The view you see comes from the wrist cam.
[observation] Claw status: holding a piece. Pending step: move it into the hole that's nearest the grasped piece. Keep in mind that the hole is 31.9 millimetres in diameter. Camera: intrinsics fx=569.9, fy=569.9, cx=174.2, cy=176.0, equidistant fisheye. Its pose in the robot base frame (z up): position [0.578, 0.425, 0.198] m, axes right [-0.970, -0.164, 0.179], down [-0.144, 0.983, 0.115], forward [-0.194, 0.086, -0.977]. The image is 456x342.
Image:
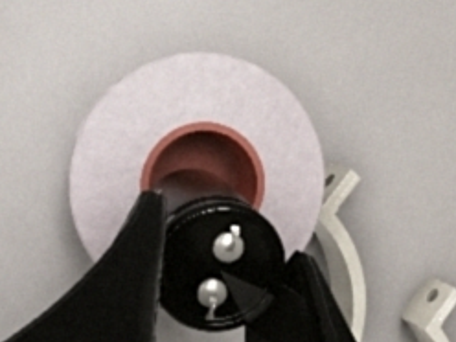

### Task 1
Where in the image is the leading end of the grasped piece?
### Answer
(189, 217)

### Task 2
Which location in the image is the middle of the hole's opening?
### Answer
(204, 186)

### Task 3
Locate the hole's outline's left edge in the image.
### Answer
(148, 187)

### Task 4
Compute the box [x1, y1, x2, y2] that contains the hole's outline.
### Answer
[148, 130, 257, 241]

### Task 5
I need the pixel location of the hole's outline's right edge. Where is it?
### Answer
(257, 184)

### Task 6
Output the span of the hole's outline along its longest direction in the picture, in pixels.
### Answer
112 px

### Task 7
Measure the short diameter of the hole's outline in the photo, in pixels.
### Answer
107 px

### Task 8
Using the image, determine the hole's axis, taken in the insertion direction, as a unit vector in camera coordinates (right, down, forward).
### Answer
[-0.18, -0.12, 0.98]

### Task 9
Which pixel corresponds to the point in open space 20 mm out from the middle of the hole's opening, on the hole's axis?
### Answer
(222, 196)

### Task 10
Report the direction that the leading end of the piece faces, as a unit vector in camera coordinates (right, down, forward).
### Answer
[-0.12, -0.17, 0.98]

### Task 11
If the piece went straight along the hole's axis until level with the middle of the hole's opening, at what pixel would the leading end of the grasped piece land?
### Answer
(185, 213)

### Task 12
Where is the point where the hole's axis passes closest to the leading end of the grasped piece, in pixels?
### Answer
(209, 189)

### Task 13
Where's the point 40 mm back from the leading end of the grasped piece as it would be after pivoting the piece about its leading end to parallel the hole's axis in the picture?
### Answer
(229, 253)

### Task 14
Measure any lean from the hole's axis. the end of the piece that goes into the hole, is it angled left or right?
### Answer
right

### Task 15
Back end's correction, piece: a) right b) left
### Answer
a

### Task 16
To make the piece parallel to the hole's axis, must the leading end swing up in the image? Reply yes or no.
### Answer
no

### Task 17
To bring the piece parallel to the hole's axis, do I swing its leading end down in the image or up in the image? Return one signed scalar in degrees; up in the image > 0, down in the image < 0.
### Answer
-3.3

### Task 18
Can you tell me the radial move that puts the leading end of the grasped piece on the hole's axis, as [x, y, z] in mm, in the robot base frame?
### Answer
[-4.1, -8.6, 0.0]

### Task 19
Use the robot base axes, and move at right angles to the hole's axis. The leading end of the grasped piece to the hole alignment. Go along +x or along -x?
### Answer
-x

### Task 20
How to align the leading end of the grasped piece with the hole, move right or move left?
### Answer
right

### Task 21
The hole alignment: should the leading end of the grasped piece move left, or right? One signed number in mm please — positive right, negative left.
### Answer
+5.4

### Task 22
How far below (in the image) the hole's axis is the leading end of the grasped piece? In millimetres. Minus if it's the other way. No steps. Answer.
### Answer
+7.8

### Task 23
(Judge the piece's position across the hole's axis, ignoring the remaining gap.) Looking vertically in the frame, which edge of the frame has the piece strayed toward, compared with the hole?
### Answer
The bottom edge

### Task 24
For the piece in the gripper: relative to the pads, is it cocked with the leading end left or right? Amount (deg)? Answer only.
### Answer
left, 0.4 deg

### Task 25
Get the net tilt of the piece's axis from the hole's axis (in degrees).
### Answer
4.9 deg
